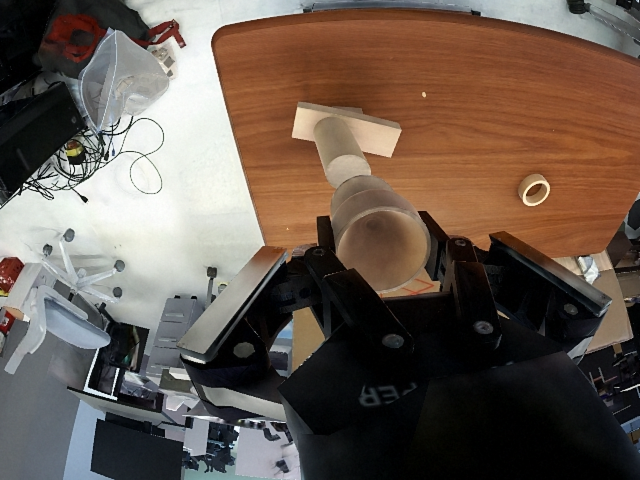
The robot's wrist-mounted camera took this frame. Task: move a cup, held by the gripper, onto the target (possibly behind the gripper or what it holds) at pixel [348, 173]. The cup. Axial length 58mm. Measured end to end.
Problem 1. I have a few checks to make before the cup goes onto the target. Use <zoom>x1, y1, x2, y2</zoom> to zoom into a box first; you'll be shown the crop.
<zoom>220, 110, 460, 350</zoom>
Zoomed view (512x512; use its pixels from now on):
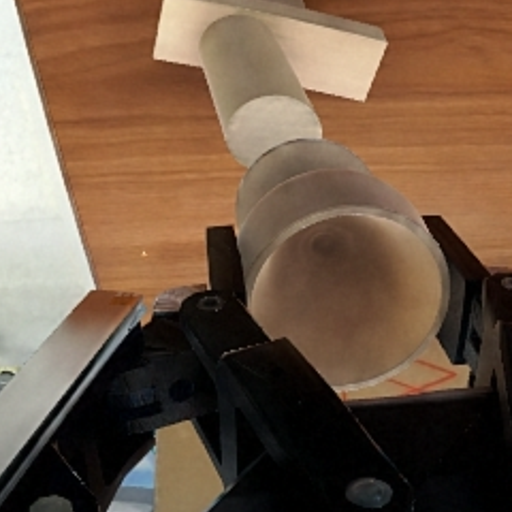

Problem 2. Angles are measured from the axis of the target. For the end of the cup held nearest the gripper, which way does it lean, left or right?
right

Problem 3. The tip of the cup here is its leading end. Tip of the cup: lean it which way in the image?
Right

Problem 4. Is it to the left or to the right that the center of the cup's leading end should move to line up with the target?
left

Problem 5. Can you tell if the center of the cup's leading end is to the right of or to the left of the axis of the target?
right

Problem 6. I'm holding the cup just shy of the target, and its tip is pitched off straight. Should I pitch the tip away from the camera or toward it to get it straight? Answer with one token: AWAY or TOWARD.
TOWARD

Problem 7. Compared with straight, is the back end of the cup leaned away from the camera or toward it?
Toward the camera

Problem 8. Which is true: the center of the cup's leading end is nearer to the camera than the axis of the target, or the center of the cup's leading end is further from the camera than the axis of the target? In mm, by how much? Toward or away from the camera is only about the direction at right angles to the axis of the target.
further, 1.3 mm

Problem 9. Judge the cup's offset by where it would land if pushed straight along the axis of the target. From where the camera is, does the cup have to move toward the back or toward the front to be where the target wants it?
front

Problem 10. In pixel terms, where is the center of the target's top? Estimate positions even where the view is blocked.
(273, 136)

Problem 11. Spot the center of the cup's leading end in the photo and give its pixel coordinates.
(306, 205)

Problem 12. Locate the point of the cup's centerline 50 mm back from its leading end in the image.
(341, 288)

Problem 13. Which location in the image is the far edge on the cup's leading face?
(314, 267)

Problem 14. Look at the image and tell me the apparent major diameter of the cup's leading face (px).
142 px

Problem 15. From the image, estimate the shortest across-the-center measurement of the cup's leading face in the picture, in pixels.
130 px

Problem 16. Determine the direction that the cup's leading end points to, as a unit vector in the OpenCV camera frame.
[-0.03, -0.47, 0.88]

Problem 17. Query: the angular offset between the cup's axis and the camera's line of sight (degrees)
23.8 degrees

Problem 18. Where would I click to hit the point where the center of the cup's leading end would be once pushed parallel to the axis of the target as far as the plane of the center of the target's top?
(297, 137)

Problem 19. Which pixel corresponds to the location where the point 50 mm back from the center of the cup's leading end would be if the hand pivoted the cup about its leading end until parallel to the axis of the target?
(323, 342)

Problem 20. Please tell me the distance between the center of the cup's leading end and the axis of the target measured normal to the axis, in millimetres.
7.6 mm
